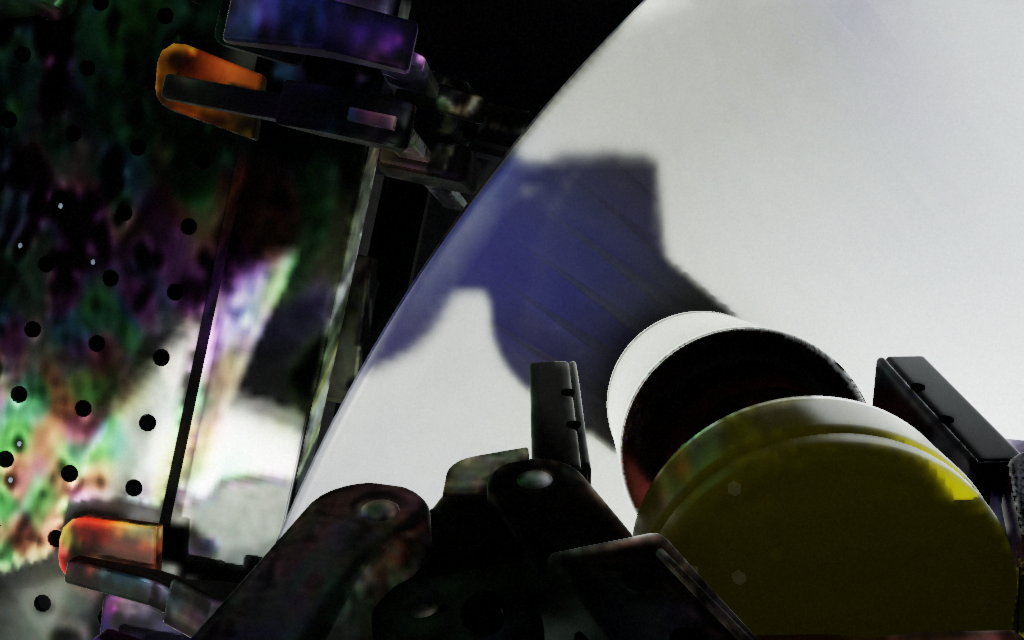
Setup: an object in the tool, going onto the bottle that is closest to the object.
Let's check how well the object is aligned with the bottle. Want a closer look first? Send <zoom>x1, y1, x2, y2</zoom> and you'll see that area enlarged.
<zoom>414, 30, 1024, 640</zoom>
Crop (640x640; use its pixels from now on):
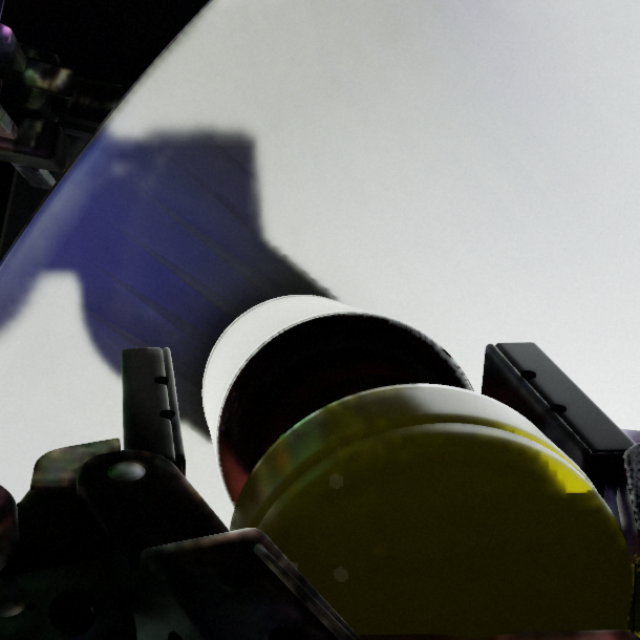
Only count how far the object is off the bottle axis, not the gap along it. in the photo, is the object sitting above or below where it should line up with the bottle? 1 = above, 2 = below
1
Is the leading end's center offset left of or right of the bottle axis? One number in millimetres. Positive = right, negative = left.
-8
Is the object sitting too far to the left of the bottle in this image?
Yes
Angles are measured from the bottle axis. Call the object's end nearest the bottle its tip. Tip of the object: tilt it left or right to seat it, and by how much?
Right by 3°
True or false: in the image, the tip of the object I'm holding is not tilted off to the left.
False
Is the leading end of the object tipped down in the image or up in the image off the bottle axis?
up
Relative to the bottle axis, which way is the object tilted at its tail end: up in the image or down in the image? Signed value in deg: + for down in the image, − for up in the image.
+16
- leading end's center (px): (402, 545)
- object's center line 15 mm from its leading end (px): (441, 624)
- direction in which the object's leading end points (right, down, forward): [0.00, -0.32, 0.95]
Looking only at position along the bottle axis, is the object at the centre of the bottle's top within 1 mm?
no
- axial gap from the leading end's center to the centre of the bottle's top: 58 mm
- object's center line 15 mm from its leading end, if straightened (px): (435, 585)
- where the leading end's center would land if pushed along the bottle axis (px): (327, 451)
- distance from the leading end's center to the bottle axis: 9 mm
